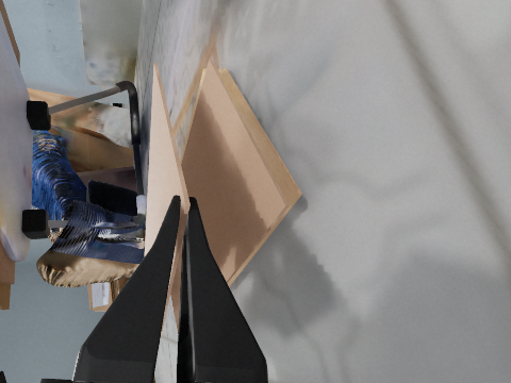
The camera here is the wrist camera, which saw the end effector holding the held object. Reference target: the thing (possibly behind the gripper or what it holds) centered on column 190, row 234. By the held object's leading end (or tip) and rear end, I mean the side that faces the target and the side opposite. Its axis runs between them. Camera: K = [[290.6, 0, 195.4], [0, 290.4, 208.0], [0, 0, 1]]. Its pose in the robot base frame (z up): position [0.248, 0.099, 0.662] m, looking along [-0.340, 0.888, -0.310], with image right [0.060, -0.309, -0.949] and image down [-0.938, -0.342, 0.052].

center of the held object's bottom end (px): (156, 244)
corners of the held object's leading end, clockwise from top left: (156, 57), (190, 204), (155, 362), (145, 256)
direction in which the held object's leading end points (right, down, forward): [0.97, -0.04, 0.24]
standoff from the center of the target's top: 33 mm
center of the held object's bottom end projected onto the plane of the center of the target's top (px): (190, 241)
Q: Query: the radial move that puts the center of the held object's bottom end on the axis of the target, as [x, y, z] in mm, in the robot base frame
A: [6.3, 2.8, 0.0]
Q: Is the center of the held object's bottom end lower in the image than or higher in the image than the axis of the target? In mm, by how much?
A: lower, 7 mm
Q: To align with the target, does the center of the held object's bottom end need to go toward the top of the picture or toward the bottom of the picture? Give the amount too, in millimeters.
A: up, 7 mm
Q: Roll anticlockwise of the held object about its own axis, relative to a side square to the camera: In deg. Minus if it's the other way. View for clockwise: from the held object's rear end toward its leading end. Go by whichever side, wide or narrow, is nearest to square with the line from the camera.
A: +32
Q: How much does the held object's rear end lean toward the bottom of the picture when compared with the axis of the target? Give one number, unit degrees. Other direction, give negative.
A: -1
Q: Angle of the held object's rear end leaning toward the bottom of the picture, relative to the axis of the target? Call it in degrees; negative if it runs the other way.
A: -1
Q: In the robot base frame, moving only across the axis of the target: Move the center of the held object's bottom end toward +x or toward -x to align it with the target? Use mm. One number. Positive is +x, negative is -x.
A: +6
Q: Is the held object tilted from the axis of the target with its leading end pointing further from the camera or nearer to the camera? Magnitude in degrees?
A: nearer, 4 degrees
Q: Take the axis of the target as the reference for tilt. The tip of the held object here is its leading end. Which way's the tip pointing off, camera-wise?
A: Toward the camera.
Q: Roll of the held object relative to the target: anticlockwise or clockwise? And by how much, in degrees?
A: anticlockwise, 4 degrees
